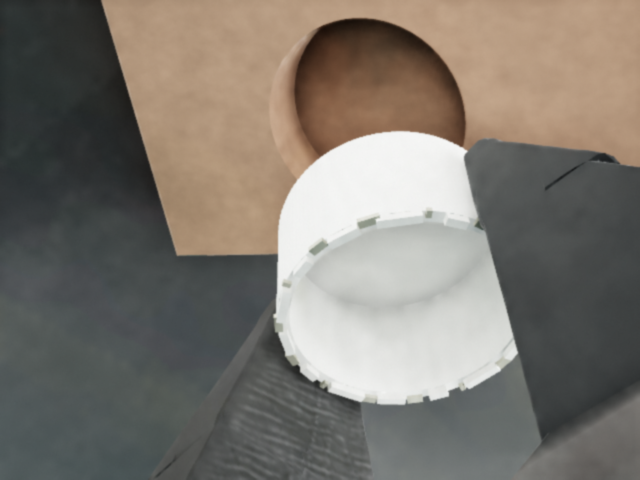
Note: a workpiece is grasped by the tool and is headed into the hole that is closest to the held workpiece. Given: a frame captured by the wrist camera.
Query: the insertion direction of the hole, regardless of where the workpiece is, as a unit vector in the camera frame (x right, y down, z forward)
[0.33, -0.44, 0.83]
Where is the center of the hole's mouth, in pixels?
(363, 122)
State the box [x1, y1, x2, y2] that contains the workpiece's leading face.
[279, 126, 500, 303]
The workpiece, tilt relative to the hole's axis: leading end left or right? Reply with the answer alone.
left
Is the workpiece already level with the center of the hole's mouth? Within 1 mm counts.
no
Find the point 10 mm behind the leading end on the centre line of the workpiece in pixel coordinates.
(399, 272)
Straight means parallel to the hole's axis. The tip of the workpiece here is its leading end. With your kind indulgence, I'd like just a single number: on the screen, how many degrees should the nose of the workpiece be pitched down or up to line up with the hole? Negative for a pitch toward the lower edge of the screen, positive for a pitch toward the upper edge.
-11°
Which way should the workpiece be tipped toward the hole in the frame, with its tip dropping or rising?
dropping
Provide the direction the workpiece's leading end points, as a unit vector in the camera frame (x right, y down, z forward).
[-0.04, -0.63, 0.78]
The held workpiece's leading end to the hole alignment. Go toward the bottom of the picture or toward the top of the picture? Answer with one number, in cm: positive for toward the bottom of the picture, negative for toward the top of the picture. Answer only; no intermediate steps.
-0.7
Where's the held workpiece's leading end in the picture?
(390, 223)
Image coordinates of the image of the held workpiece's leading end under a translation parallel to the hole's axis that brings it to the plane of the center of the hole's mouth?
(419, 173)
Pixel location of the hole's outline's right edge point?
(465, 134)
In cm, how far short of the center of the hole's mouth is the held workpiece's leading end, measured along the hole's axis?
1.8 cm
